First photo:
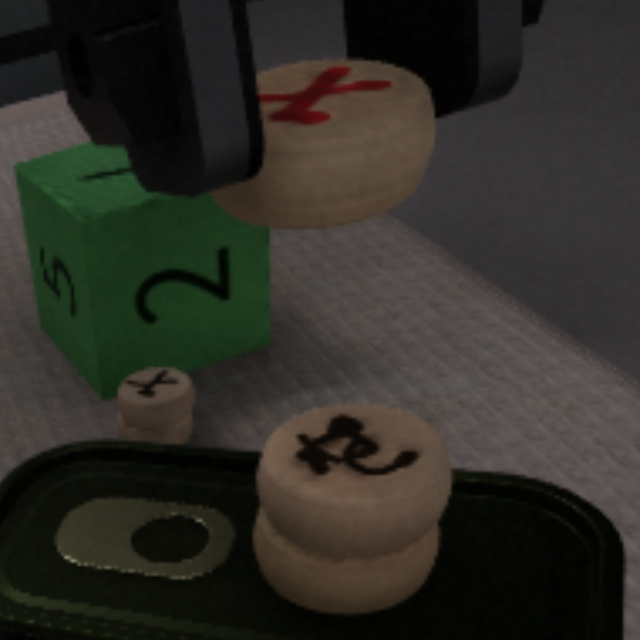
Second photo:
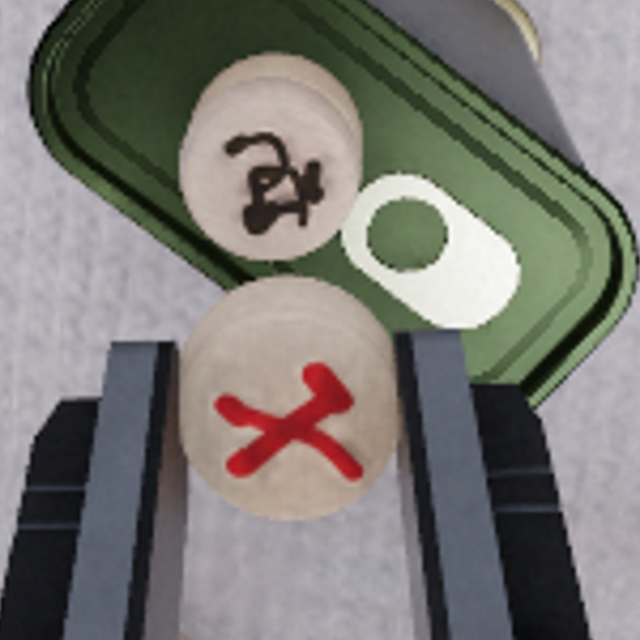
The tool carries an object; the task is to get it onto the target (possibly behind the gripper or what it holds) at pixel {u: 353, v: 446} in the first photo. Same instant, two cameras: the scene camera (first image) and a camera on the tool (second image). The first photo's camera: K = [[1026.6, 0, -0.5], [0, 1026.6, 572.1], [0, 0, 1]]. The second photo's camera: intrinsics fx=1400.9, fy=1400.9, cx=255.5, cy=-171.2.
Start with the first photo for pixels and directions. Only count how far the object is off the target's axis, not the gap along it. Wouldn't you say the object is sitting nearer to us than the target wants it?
No

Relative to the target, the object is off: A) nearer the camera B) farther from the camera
B

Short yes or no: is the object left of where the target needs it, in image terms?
Yes

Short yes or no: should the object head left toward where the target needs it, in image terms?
No

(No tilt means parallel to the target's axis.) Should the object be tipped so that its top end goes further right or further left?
left

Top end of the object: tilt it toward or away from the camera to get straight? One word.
away
